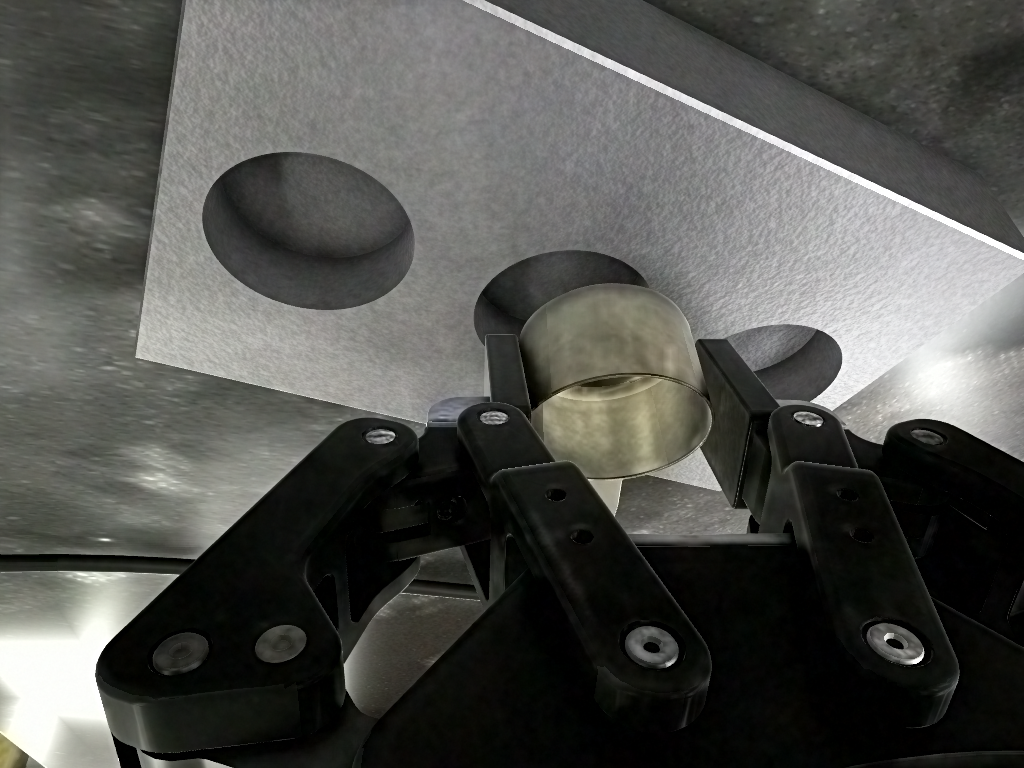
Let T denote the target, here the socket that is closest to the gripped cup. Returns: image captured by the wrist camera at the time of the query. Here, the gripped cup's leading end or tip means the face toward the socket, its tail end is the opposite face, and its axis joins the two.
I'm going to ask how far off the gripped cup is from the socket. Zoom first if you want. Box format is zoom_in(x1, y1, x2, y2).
zoom_in(410, 120, 800, 510)
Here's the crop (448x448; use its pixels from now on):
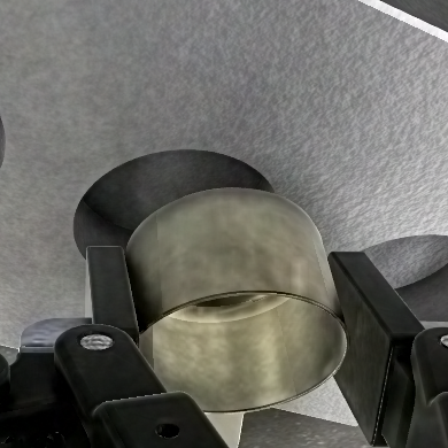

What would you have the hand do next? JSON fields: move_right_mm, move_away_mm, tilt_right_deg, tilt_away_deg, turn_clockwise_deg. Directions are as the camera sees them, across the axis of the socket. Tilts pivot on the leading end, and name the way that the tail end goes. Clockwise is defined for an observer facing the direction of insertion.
{"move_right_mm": -8.1, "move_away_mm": -3.8, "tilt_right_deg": 0, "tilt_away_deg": -1, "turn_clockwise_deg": 0}
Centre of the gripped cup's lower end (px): [219, 245]
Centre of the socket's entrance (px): [176, 226]
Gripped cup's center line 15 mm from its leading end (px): [227, 304]
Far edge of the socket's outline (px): [186, 289]
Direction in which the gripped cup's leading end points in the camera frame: [-0.04, -0.80, 0.59]
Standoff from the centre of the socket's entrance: 3 mm
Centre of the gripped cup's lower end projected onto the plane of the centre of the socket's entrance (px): [217, 233]
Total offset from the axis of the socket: 9 mm
